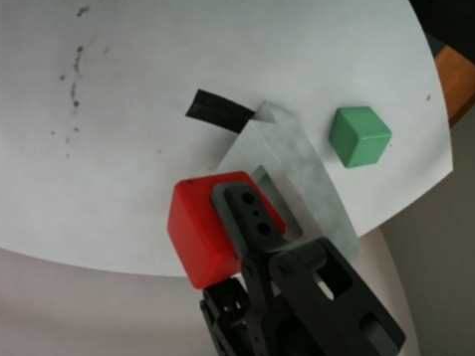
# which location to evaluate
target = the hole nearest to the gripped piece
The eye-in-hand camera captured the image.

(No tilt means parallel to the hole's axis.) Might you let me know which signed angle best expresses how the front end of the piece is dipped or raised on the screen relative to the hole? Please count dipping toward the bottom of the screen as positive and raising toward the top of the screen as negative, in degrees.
-2°
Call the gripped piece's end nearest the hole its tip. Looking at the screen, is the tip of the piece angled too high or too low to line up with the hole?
Too high
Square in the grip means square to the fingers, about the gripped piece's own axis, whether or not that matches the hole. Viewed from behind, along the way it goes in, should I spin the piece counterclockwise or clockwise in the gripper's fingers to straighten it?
clockwise
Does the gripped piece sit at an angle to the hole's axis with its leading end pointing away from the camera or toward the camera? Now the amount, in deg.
5° toward
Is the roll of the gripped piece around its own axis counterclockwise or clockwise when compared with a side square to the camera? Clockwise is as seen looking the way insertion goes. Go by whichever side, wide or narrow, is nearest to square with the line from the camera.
counterclockwise
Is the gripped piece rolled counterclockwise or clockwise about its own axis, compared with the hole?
counterclockwise
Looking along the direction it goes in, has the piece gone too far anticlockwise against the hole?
Yes
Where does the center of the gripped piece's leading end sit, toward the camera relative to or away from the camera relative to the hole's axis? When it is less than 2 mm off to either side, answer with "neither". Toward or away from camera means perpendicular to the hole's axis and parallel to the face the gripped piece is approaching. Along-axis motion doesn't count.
neither
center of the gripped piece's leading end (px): [251, 220]
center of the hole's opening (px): [258, 218]
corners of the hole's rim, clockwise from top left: [261, 163], [304, 234], [255, 265], [224, 206]
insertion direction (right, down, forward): [0.77, -0.10, 0.63]
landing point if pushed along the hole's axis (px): [258, 217]
